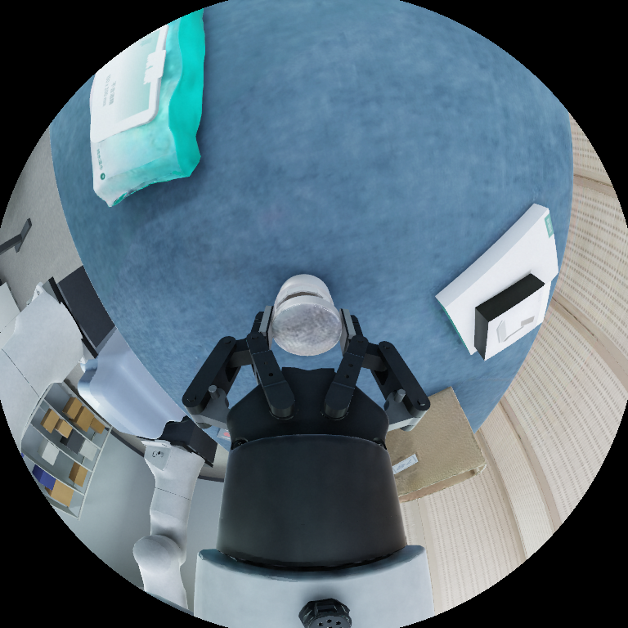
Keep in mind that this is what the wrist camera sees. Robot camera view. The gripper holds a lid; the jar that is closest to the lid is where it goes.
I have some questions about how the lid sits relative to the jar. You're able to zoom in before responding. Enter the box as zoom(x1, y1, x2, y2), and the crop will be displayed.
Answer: zoom(240, 260, 360, 380)
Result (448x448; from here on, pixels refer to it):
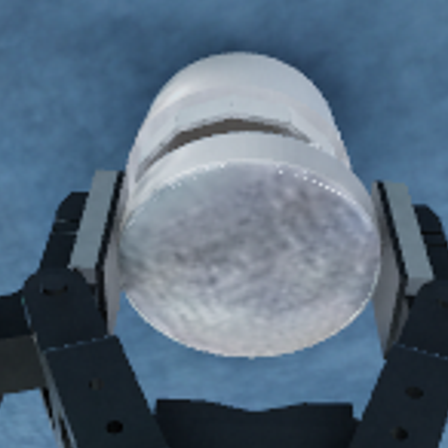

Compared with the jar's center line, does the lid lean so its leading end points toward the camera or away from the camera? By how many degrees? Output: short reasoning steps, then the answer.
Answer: If it were straight, the lid would be seen about 37° from end-on
It's seen about 41° from end-on
Its tail end leans 41 - 37 = 4° away from the camera, so its leading end points toward the camera
Final answer: toward, 4 deg

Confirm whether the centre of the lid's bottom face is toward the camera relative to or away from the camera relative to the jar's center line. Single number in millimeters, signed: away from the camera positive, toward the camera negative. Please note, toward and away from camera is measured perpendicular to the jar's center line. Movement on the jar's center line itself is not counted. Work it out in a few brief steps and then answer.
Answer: Leading end at [249, 236], jar at [237, 207]
Gap along the axis ≈ 11.9 mm
Pushed straight on, it lands at [249, 205]
Its miss has a component of 1.7 px toward the camera
Scale that way ≈ 3.54 px/mm
Offset = 1.7 / 3.54 = 0.5 mm
Final answer: -0.5
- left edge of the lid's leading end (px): [121, 234]
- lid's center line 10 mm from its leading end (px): [249, 266]
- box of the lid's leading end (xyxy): [121, 130, 377, 323]
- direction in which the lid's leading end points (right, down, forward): [-0.02, -0.62, 0.78]
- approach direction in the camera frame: [-0.02, -0.56, 0.83]
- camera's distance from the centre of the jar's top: 19.5 cm
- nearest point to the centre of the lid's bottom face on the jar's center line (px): [237, 237]
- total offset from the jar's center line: 2.7 mm
